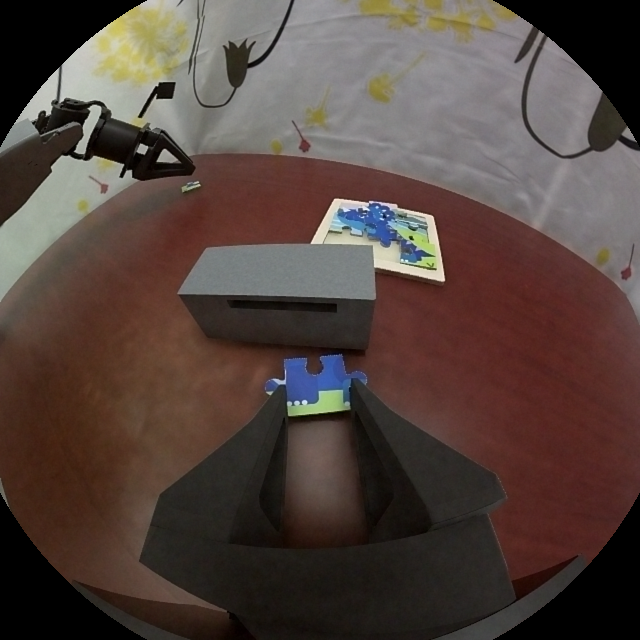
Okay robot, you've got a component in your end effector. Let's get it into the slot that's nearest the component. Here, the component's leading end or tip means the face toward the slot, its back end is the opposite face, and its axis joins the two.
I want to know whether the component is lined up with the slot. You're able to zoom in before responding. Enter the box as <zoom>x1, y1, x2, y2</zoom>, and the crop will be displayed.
<zoom>190, 250, 430, 490</zoom>
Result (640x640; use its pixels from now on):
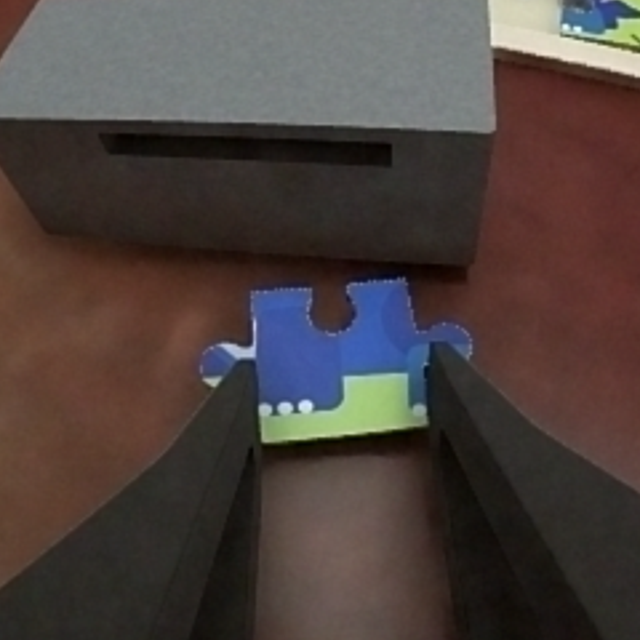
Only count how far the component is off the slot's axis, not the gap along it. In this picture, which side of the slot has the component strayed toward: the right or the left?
It has strayed toward the right.
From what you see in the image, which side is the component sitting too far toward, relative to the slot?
The right
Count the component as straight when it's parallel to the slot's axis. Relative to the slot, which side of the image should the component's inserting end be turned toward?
Right
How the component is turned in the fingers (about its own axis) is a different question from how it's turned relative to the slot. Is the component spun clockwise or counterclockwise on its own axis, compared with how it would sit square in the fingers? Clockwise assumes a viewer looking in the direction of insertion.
Clockwise
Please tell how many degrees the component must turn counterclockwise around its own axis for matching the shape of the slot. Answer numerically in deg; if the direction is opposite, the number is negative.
+6.6
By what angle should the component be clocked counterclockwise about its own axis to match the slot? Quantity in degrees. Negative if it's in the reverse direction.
+6.6
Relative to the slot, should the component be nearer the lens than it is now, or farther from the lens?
Nearer
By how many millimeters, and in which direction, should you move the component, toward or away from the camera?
21.7 mm toward the camera
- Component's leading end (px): x=328, y=288
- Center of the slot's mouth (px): x=238, y=148
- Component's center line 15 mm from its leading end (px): x=338, y=361
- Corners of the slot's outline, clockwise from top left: x=96, y=132, x=391, y=142, x=392, y=167, x=107, y=154
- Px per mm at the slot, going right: 5.8
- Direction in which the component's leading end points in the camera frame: [-0.13, -0.79, 0.60]
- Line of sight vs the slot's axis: 51.4 degrees
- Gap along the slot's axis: 11.3 mm
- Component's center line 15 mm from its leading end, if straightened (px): x=317, y=361
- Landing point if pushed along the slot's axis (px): x=336, y=239
